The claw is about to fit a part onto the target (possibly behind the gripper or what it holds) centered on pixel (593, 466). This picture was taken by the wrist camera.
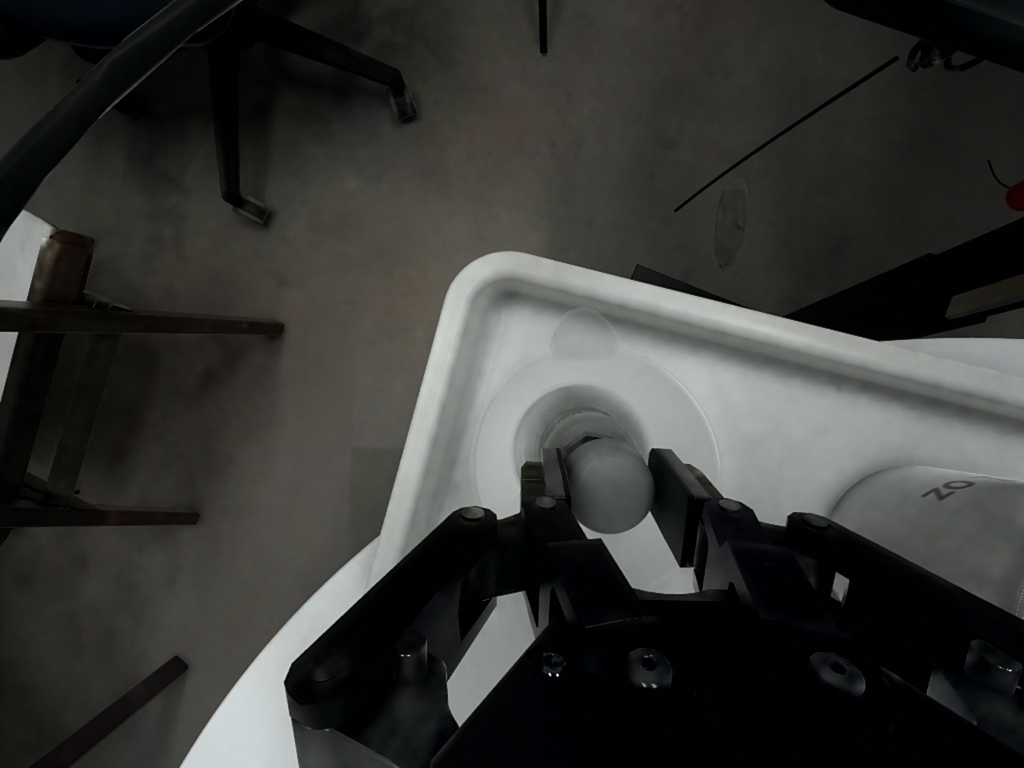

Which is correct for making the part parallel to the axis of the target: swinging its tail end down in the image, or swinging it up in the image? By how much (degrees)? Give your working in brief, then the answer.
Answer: Leading end at [604, 483]
10 mm back along its center line: [610, 492]
If it were straight, that would be at [608, 487]
The difference has a component of 4.3 px down in the image
At about 3.15 px/mm, that's 4.3 / 3.15 = 1.4 mm
Its tail end leans asin(1.4 / 10) = 8° that way, so its leading end points up in the image
So: 8 deg up
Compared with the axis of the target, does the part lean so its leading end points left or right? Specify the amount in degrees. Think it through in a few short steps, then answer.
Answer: Leading end at [604, 483]
10 mm back along its center line: [610, 492]
If it were straight, that would be at [608, 487]
The difference has a component of 2.9 px right
At about 3.16 px/mm, that's 2.9 / 3.16 = 0.9 mm
Its tail end leans asin(0.9 / 10) = 5° that way, so its leading end points left
So: 5 deg left
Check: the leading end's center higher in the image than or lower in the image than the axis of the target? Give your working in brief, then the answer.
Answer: Leading end at [604, 483], target at [593, 466]
Gap along the axis ≈ 5.1 mm
Pushed straight on, it lands at [603, 481]
Its miss has a component of 14.7 px down in the image
Scale that way ≈ 2.86 px/mm
Offset = 14.7 / 2.86 = 5.1 mm
So: Lower
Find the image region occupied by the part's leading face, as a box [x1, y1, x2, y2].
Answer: [559, 438, 650, 527]
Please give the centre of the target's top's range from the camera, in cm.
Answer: 17.5 cm
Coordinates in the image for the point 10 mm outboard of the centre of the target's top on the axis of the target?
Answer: [596, 469]
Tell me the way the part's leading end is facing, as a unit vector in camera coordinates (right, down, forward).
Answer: [0.00, -0.07, 1.00]
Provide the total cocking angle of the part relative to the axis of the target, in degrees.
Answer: 10
